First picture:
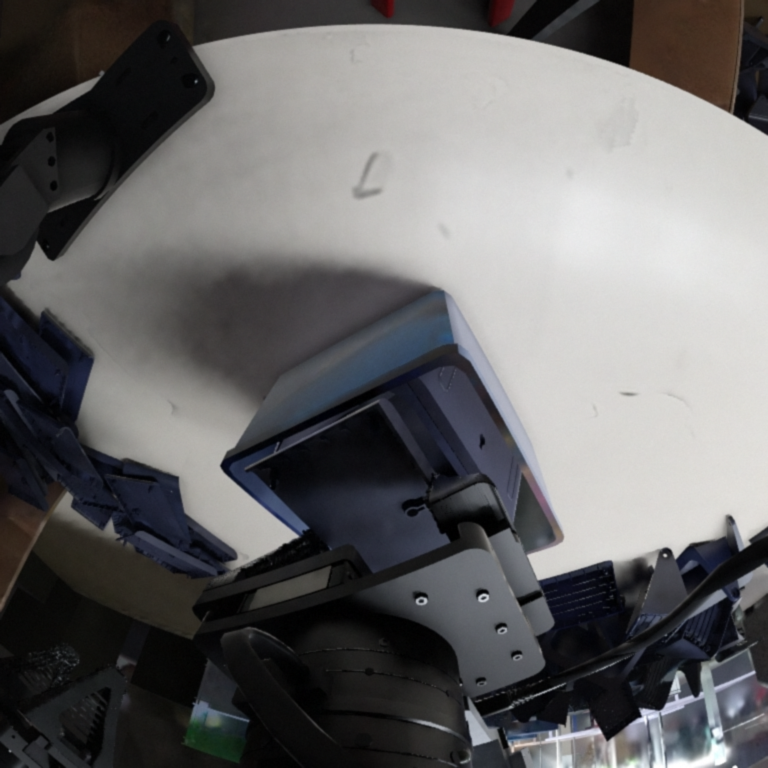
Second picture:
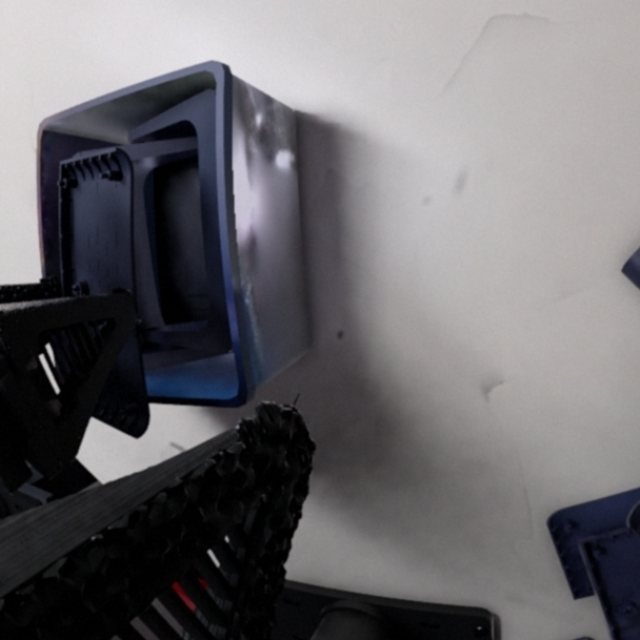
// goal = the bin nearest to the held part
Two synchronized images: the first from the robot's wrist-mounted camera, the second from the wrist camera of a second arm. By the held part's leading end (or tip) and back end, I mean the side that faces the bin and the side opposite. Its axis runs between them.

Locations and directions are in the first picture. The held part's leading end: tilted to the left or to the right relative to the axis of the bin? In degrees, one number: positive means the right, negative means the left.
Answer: -12
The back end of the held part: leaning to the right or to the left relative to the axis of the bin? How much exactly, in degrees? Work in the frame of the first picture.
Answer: Right, 12°
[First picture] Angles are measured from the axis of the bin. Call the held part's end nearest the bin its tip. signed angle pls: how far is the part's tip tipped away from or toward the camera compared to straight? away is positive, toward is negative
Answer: +8°
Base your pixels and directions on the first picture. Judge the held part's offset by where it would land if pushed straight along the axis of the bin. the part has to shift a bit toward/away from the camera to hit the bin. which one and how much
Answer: away, 17.9 mm
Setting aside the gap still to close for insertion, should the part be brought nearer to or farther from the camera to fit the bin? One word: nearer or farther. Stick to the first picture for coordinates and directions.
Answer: farther
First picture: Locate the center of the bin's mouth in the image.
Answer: (403, 513)
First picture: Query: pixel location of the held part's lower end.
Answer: (381, 515)
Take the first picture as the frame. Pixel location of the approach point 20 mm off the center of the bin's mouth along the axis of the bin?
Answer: (401, 541)
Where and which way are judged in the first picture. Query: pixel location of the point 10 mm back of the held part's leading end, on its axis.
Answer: (383, 529)
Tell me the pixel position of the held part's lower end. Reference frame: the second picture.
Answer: (102, 290)
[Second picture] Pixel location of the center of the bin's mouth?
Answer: (118, 246)
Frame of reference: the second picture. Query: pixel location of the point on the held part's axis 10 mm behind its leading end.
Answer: (87, 293)
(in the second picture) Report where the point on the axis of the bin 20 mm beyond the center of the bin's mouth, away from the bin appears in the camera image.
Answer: (93, 248)
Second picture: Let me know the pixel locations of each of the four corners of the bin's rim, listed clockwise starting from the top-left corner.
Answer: (41, 126), (219, 67), (243, 399), (63, 390)
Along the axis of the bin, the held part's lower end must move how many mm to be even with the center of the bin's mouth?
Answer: 15.4 mm
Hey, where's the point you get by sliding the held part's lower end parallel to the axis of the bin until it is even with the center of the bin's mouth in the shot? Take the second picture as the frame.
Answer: (122, 287)
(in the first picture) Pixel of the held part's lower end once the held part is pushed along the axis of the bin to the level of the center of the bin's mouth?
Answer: (384, 493)
